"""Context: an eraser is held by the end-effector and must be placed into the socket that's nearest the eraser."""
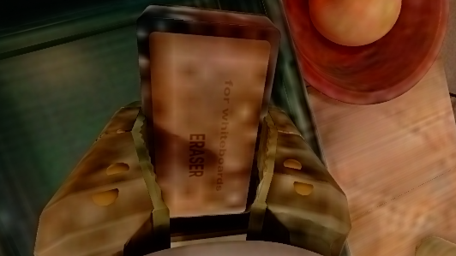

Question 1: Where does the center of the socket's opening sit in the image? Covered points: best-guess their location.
[207, 210]
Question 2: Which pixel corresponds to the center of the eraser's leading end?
[202, 198]
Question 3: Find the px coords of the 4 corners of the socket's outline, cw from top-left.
[158, 197], [248, 191], [260, 223], [154, 235]
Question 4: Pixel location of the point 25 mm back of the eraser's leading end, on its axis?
[204, 170]
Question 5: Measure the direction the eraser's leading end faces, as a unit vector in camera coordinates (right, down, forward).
[-0.14, 0.87, 0.47]
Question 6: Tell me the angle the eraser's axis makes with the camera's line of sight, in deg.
42.5
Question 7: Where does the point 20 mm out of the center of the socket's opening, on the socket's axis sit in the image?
[209, 186]
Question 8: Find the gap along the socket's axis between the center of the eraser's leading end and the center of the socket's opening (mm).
11.7
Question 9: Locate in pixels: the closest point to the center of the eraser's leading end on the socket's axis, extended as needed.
[208, 196]
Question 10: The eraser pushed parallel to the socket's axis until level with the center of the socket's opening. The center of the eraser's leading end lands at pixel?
[201, 212]
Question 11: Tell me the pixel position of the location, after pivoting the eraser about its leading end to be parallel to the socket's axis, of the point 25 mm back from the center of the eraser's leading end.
[204, 167]
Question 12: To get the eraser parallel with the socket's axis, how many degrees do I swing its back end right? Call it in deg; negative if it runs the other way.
0.4
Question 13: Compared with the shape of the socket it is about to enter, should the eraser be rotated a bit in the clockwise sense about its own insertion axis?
No
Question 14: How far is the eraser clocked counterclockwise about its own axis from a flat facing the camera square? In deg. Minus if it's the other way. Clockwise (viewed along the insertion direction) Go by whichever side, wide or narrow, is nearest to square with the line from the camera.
2.7
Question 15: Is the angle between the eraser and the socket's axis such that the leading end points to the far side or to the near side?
Far side
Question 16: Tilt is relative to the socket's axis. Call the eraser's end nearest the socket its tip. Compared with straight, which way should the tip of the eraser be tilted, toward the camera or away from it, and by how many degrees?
Toward the camera, 8.7°
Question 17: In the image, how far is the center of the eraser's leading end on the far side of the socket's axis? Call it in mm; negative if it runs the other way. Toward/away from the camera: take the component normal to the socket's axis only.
-2.1
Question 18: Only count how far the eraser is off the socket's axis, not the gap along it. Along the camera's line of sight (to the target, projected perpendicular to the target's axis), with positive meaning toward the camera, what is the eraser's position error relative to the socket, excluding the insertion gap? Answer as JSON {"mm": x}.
{"mm": 2.1}
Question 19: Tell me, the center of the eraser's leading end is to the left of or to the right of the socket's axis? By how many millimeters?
4.0 mm left
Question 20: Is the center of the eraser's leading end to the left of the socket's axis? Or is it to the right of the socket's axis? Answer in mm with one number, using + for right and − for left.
-4.0
